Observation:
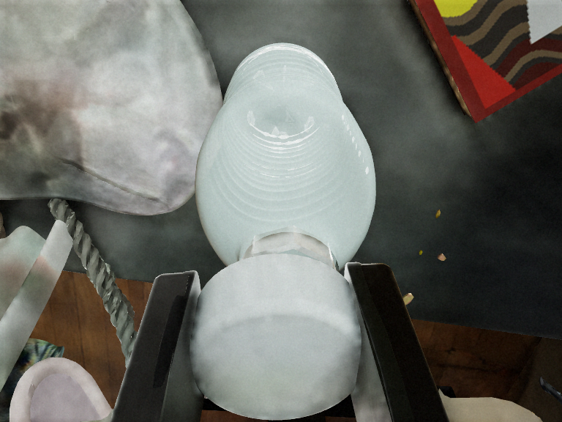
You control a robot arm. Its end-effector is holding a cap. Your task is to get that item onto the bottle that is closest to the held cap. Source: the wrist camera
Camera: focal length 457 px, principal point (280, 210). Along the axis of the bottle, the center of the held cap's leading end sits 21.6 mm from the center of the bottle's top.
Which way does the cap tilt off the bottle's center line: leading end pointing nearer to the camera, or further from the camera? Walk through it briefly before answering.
Leading end at (277, 315)
10 mm back along its center line: (278, 361)
If it were straight, that would be at (277, 356)
The difference has a component of 5.2 px further from the camera
At about 4.54 px/mm, that's 5.2 / 4.54 = 1.1 mm
Its rear end leans asin(1.1 / 10) = 6° that way, so its leading end points nearer to the camera
So: Nearer
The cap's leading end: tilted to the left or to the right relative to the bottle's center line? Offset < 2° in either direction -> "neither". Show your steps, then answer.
Leading end at (277, 315)
10 mm back along its center line: (278, 361)
If it were straight, that would be at (277, 356)
The difference has a component of 0.9 px to the right
At about 6.14 px/mm, that's 0.9 / 6.14 = 0.1 mm
Its rear end leans asin(0.1 / 10) = 1° that way, so its leading end points to the left
So: neither
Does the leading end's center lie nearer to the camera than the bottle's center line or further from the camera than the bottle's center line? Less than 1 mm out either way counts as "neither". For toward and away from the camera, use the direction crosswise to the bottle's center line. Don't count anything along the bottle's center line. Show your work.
Leading end at (277, 315), bottle at (288, 288)
Gap along the axis ≈ 21.6 mm
Pushed straight on, it lands at (276, 251)
Its miss has a component of 37.2 px nearer to the camera
Scale that way ≈ 3.62 px/mm
Offset = 37.2 / 3.62 = 10.3 mm
So: Nearer
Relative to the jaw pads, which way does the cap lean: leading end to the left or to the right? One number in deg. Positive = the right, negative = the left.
0
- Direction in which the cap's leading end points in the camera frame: [-0.03, -0.56, 0.83]
